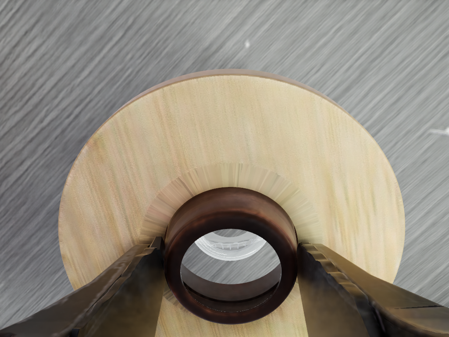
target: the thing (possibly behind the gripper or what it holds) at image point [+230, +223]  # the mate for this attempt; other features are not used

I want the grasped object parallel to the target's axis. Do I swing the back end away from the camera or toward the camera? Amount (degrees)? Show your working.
If it were straight, the grasped object would be seen about 23° from end-on
It's seen about 29° from end-on
Its back end leans 29 - 23 = 6° away from the camera, so its leading end points toward the camera
Final answer: Toward, 6 deg
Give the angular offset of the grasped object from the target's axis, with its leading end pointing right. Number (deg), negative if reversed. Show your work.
Leading end at [230, 231]
20 mm back along its center line: [230, 260]
If it were straight, that would be at [232, 255]
The difference has a component of 1.9 px left
At about 3.01 px/mm, that's 1.9 / 3.01 = 0.6 mm
Its back end leans asin(0.6 / 20) = 2° that way, so its leading end points right
Final answer: 2
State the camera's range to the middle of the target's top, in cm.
17.2 cm
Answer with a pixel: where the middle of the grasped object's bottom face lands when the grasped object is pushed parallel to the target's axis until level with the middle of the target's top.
[230, 222]
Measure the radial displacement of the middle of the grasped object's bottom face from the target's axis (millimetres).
0.4 mm
